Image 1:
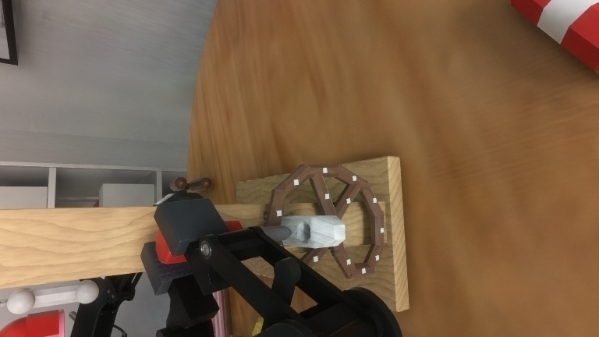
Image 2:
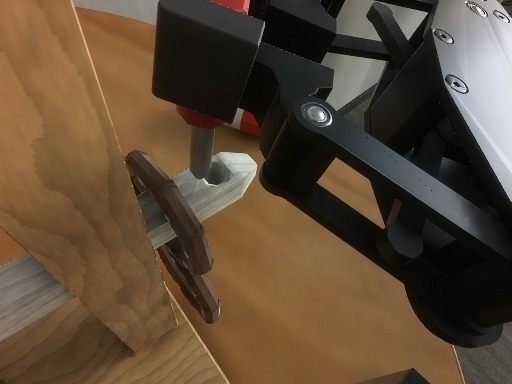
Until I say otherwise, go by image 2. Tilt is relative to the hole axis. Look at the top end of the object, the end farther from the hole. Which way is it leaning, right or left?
Right
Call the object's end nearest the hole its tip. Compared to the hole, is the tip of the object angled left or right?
Left.
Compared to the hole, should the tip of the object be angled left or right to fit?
Right.
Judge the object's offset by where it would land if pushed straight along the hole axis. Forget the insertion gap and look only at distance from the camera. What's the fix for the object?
Move it away from the camera.
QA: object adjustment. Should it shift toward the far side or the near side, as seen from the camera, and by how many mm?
Far side, 3 mm
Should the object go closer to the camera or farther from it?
Farther
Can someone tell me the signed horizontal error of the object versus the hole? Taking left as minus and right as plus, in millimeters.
-5 mm
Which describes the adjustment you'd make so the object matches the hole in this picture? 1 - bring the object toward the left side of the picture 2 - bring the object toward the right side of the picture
2
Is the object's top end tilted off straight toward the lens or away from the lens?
Away from the lens, 3 degrees.
